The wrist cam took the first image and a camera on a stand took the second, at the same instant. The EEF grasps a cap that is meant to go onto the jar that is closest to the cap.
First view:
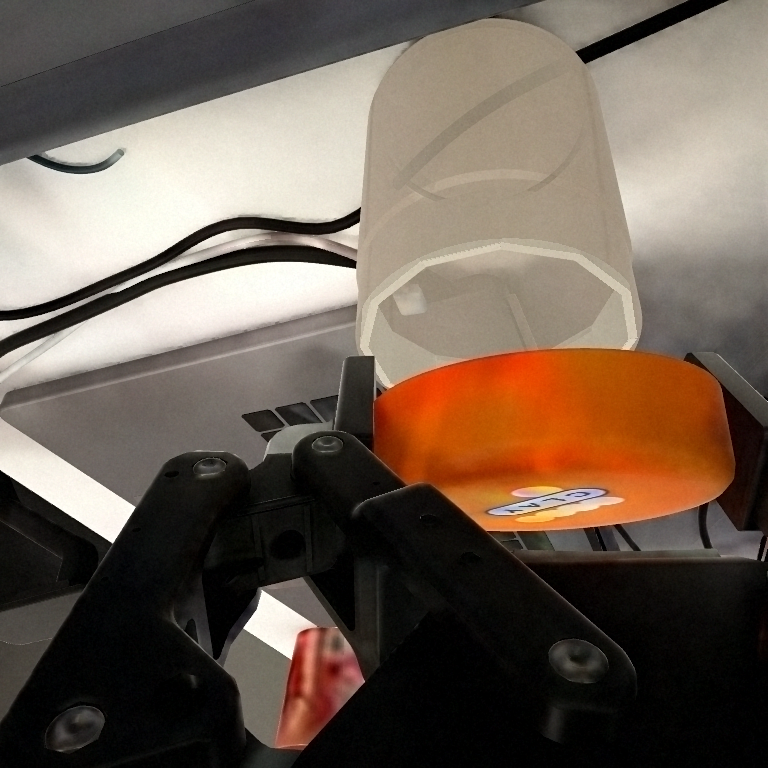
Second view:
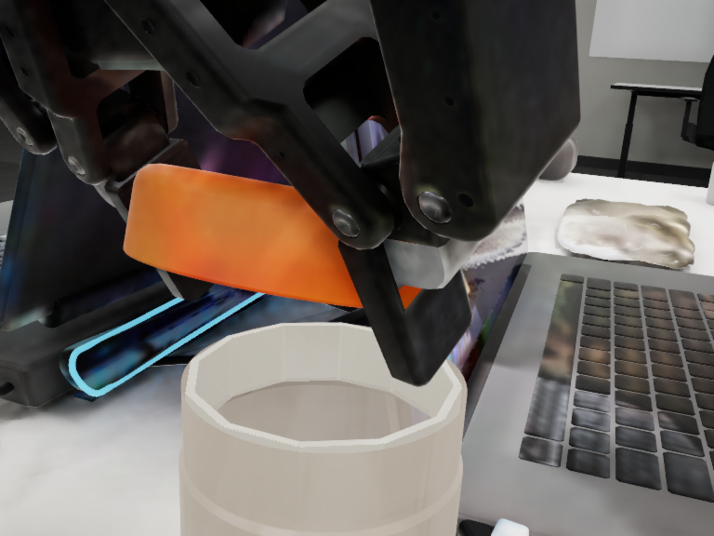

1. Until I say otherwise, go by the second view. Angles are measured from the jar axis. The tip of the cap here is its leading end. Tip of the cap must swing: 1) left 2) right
2
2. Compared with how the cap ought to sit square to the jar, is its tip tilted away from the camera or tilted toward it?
Toward it
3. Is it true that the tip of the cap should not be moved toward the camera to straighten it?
Yes
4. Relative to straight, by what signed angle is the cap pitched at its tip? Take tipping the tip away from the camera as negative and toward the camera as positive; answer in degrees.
+12°
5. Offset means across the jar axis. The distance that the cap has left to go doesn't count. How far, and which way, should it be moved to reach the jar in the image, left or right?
9.1 mm right
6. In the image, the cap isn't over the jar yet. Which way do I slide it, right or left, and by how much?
Right, 9.1 mm
